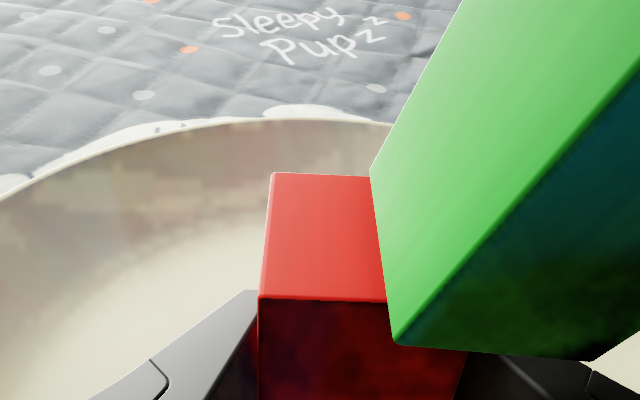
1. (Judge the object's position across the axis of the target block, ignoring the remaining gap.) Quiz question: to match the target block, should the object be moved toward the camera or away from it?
Away from it
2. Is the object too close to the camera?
Yes.
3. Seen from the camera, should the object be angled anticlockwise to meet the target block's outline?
No
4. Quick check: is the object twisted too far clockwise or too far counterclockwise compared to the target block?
counterclockwise
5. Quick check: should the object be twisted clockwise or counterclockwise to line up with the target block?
clockwise
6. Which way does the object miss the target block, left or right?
right
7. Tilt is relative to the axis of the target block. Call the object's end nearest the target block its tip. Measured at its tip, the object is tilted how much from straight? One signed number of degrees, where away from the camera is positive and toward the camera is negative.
+9°
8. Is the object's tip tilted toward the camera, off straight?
No.
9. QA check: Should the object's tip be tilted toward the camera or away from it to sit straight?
The tip should be tilted 9° toward the camera.
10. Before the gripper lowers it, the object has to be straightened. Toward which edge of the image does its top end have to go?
Left
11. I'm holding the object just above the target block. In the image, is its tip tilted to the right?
No
